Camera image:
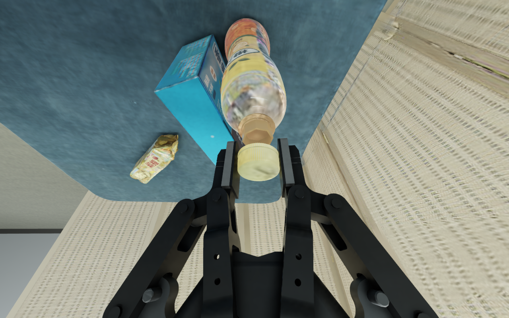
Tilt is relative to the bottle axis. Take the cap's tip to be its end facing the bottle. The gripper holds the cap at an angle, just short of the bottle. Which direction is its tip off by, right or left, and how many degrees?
Right, 4 degrees
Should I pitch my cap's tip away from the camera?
Yes.
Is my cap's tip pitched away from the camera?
No.
